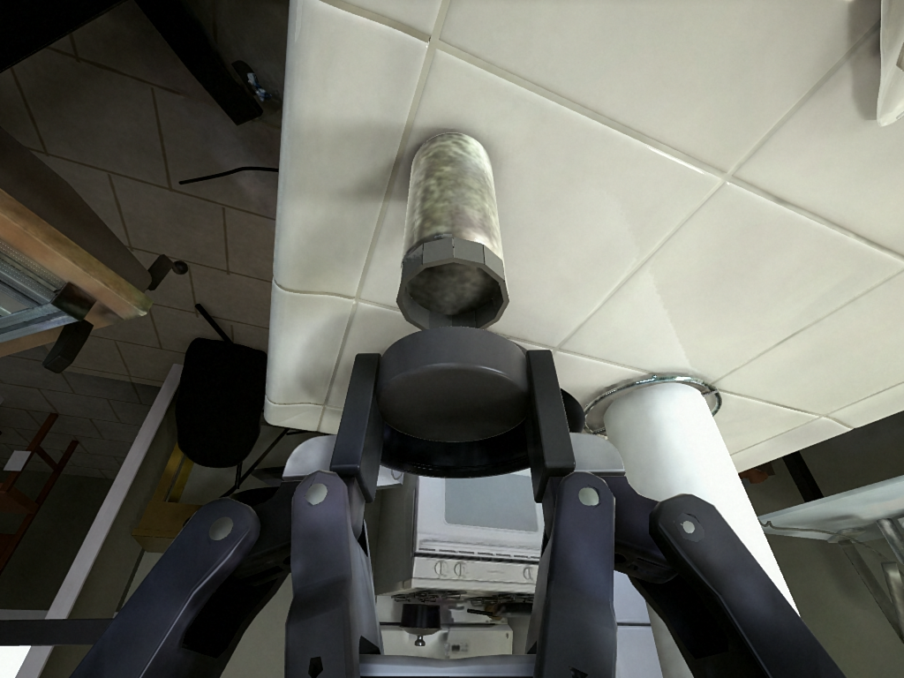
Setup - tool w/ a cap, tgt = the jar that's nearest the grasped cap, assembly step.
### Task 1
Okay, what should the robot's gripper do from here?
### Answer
It's lined up and straight, so push it straight on.

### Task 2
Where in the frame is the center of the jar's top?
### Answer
(452, 302)

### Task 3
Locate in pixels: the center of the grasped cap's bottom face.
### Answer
(453, 372)

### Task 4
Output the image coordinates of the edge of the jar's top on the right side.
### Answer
(509, 301)

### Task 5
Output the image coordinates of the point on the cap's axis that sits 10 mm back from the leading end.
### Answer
(453, 401)

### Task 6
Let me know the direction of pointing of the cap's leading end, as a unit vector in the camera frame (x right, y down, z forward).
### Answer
[0.00, -0.79, 0.61]

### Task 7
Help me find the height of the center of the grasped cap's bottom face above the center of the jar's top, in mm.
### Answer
29

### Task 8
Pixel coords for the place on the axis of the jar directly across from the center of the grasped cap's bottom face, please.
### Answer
(453, 372)

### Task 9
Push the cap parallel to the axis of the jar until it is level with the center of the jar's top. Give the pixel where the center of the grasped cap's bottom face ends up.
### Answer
(452, 302)

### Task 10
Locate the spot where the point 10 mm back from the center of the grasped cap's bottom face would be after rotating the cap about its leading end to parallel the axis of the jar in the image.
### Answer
(453, 401)
